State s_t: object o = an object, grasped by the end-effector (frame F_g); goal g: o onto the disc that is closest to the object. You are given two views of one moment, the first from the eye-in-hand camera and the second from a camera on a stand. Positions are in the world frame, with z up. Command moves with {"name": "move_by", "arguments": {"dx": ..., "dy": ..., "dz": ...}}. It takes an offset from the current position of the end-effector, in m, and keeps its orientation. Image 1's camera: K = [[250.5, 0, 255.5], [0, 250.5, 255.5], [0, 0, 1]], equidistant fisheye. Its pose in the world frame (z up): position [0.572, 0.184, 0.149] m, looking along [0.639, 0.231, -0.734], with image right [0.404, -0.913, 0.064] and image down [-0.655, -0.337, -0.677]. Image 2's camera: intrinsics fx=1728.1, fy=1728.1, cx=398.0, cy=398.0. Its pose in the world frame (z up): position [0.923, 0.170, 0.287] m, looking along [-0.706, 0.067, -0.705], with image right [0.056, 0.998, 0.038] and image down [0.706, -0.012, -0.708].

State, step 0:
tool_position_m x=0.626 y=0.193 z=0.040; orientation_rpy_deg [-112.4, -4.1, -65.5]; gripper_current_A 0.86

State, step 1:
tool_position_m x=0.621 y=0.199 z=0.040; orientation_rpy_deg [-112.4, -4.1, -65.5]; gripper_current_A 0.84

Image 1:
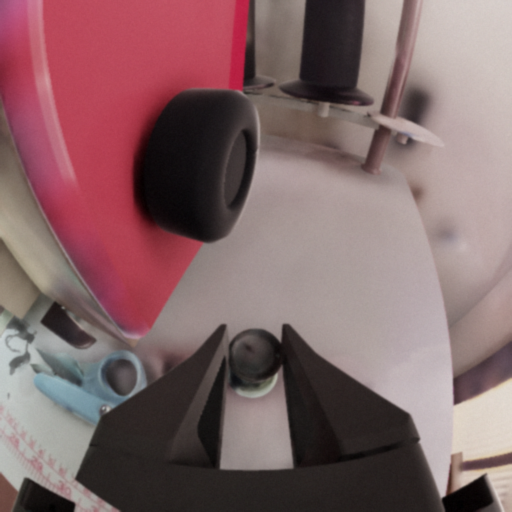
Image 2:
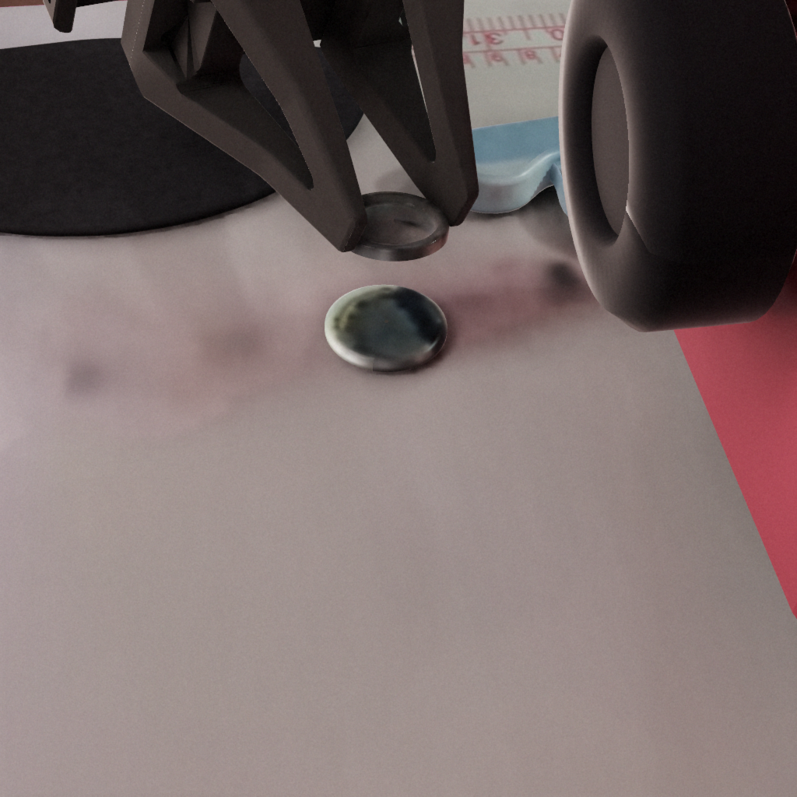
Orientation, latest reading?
[-112.4, -4.1, -65.5]
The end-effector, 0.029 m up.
{"name": "move_by", "arguments": {"dx": 0.000, "dy": 0.000, "dz": 0.029}}
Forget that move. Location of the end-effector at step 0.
x=0.626 y=0.193 z=0.040
